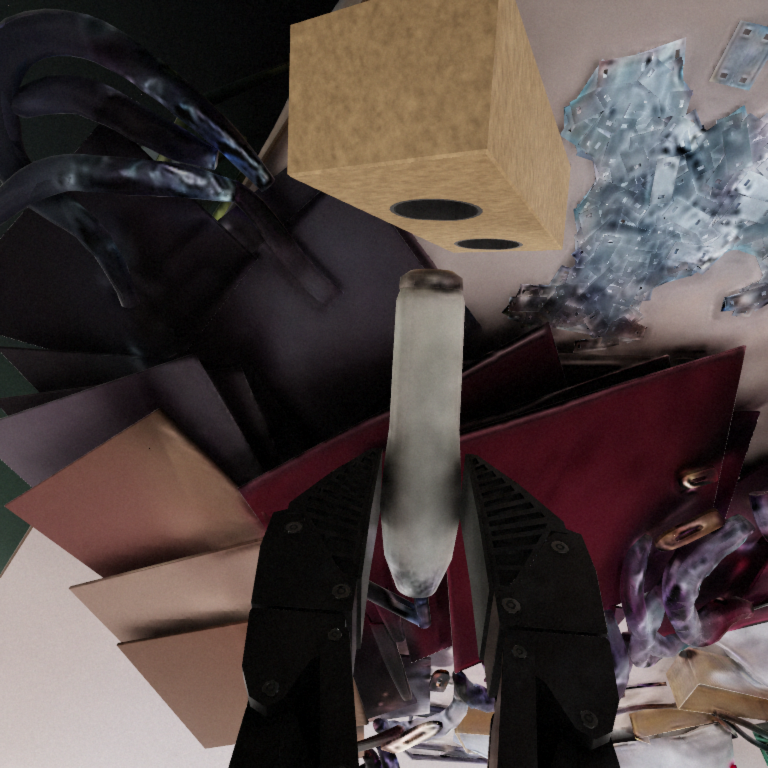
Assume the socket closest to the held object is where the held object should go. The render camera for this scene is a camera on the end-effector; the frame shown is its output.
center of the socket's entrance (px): [435, 211]
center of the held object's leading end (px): [431, 271]
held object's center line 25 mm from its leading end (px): [428, 340]
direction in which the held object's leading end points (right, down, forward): [0.04, -0.99, -0.12]
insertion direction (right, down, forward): [0.05, -0.99, -0.14]
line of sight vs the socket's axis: 77°
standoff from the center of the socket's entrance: 20 mm
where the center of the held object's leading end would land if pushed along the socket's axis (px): [435, 215]
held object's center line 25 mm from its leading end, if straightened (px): [427, 340]
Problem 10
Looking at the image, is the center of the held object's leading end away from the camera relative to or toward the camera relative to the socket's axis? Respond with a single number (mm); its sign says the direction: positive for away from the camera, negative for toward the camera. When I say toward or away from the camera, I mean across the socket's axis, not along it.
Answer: 7
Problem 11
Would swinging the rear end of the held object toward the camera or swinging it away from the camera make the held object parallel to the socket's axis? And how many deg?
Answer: 1° away
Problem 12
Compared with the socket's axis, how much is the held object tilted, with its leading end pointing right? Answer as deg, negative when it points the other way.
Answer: -1
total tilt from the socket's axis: 1°
